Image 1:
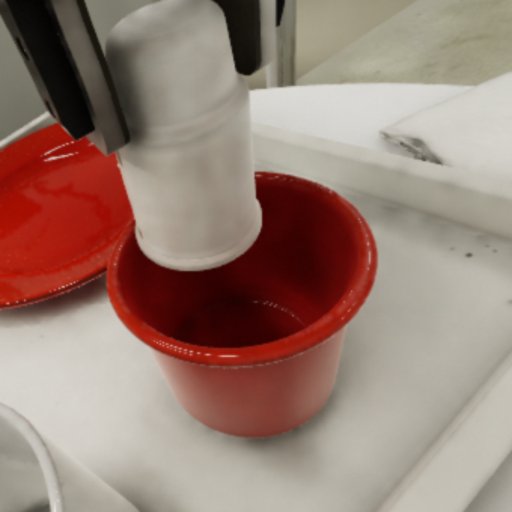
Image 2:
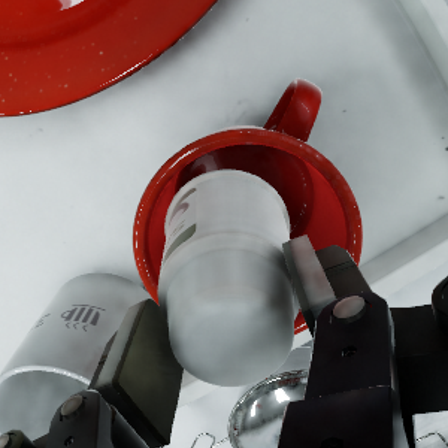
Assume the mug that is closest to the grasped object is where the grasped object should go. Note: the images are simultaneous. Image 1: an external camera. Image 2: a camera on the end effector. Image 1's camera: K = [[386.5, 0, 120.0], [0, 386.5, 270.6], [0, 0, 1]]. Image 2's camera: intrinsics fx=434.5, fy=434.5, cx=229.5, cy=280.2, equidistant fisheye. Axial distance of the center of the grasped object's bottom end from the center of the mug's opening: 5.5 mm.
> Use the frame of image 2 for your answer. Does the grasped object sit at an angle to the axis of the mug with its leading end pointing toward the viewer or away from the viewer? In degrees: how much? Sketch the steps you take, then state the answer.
If it were straight, the grasped object would be seen about 18° from end-on
It's seen about 23° from end-on
Its rear end leans 23 - 18 = 5° away from the viewer, so its leading end points toward the viewer
Answer: toward, 5°
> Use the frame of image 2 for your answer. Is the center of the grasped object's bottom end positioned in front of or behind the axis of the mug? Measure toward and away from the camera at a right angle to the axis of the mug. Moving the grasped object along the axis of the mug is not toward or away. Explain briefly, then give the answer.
Image 2: leading end at (227, 228), mug at (248, 248)
Image 1: leading end at (196, 224), mug at (226, 247)
Let g be the gap along the axis, d the offset away from image 2's camera, and s the offset to the right in image 2
s ≈ -7.8 mm
In image 2 it looks -8.1 mm out along the axis: 0.36 g + 0.93 d + 0.06 s = -8.1
In image 1 it looks 10.4 mm out along the axis: 0.71 g - 0.7 d + 0.09 s = 10.4
Solving: g = 5.5 mm, d = -10.3 mm
Answer: in front
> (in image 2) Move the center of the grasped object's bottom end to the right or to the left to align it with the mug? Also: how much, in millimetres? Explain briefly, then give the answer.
Leading end at (227, 228), mug at (248, 248)
Gap along the axis ≈ 5.5 mm
Pushed straight in, it lands at (227, 223)
Its miss has a component of 20.4 px to the left
Scale that way ≈ 2.62 px/mm
Offset = 20.4 / 2.62 = 7.8 mm
Answer: right, 7.8 mm
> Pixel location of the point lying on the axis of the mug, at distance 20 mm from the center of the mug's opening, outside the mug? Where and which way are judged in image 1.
(218, 203)
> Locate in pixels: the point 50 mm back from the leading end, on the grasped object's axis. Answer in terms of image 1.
(173, 96)
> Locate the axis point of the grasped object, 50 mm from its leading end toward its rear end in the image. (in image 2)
(230, 301)
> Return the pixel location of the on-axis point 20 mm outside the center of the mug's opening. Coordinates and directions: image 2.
(249, 269)
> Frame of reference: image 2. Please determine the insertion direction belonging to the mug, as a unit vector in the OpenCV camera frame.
[0.01, -0.43, 0.90]
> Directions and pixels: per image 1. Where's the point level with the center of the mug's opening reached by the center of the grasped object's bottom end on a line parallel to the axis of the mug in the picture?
(199, 234)
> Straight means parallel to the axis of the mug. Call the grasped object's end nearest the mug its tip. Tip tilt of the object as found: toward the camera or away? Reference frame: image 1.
As found, the tip is tilted 4° away from the camera.
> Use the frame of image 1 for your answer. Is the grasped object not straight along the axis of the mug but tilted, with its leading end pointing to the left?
yes
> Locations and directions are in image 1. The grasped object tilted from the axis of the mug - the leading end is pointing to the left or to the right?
left
